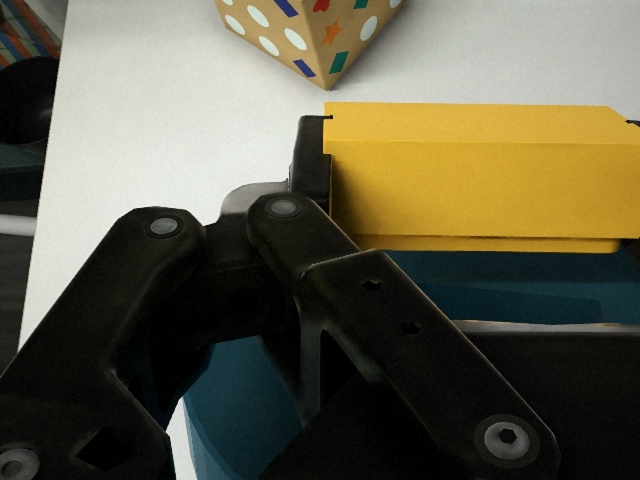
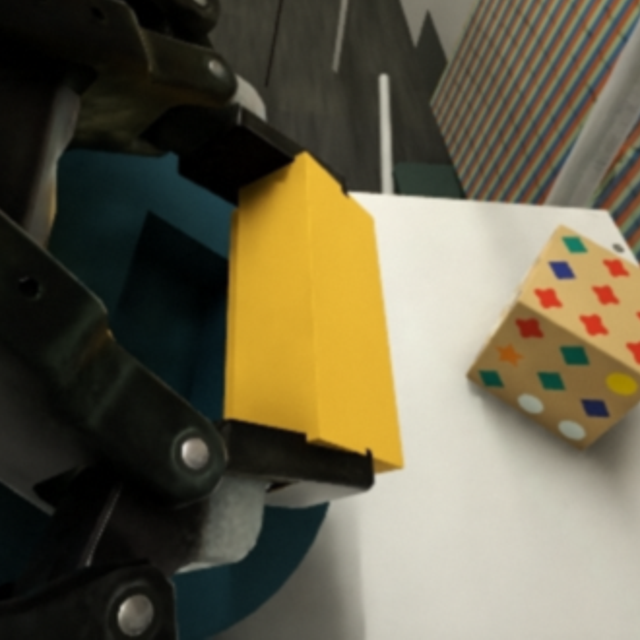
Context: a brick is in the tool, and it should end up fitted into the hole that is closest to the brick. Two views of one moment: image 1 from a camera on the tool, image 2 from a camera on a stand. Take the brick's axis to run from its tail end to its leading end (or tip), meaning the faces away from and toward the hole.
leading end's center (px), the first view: [468, 227]
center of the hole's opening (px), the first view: [457, 329]
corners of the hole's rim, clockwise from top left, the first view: [325, 273], [599, 300], [621, 400], [299, 362]
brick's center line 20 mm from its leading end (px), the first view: [477, 139]
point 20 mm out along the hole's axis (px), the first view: [466, 255]
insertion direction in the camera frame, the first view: [0.01, 0.84, 0.54]
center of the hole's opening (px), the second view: [174, 344]
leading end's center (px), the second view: [264, 333]
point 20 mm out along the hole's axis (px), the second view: [228, 314]
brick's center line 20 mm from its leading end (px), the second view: [337, 308]
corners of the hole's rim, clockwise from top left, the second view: [148, 209], [243, 269], [205, 502], [67, 458]
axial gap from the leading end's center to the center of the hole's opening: 20.4 mm
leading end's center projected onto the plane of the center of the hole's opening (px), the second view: [208, 361]
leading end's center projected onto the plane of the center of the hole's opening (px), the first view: [459, 301]
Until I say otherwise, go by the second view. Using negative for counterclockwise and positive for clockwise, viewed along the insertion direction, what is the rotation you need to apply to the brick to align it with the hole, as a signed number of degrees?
+9.3°
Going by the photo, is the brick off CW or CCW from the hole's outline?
It's off 9.3° CCW.
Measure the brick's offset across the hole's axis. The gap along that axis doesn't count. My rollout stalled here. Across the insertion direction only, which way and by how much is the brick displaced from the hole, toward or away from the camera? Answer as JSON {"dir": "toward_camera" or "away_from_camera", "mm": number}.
{"dir": "away_from_camera", "mm": 7.0}
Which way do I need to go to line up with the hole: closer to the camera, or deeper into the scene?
Closer to the camera.
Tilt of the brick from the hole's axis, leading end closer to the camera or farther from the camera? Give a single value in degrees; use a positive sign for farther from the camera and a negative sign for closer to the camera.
-7.3
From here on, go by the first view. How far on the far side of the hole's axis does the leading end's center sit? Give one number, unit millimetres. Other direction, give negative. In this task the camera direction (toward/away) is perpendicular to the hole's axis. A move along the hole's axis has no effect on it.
10.4
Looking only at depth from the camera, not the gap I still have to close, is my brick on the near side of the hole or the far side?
It's on the far side.
